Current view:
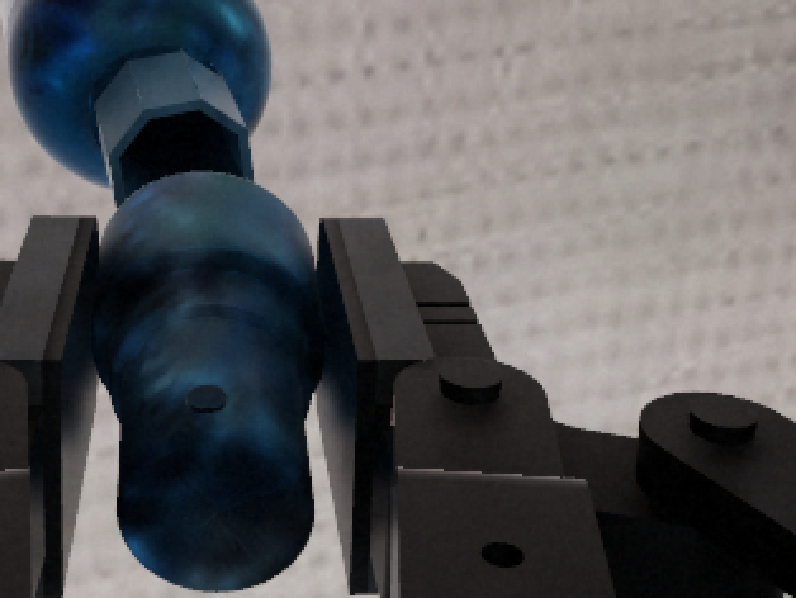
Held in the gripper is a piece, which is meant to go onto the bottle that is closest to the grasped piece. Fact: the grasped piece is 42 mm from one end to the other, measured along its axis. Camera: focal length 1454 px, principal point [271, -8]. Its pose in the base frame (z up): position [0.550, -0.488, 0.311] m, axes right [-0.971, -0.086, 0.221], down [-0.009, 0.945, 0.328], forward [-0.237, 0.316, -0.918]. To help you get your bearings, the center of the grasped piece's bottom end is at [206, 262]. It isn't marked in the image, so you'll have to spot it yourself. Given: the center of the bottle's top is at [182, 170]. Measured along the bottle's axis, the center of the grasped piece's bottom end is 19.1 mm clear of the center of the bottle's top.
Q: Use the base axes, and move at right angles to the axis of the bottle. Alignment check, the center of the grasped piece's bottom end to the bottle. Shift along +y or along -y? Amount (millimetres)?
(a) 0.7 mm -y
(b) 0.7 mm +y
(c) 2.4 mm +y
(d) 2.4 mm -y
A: d
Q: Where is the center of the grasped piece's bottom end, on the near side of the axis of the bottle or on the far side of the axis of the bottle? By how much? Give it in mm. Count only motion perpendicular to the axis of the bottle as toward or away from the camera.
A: Far side, 2.1 mm
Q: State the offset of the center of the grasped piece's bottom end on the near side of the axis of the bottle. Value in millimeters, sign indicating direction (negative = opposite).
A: -2.1
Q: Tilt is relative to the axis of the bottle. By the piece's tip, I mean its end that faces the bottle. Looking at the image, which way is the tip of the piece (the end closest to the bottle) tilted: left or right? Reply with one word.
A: right
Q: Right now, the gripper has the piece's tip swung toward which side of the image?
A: Right
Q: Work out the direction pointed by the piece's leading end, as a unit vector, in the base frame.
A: [-0.19, -0.03, -0.98]
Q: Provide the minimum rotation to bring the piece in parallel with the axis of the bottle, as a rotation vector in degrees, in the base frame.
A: [2, -11, 0]
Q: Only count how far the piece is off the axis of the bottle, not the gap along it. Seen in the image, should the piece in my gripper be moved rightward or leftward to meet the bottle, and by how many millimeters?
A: Rightward, 1.1 mm
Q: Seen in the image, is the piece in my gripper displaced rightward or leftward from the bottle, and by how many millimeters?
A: Leftward, 1.1 mm
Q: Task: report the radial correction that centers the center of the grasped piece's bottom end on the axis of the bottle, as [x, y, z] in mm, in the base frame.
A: [-0.2, -2.4, 0.0]
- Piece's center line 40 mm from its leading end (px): [203, 502]
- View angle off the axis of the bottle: 27.9°
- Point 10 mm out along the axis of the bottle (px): [196, 207]
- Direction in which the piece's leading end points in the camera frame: [-0.03, -0.35, 0.94]
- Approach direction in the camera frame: [-0.22, -0.33, 0.92]
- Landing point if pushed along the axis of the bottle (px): [179, 187]
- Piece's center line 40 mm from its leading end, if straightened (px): [289, 488]
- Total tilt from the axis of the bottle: 10.8°
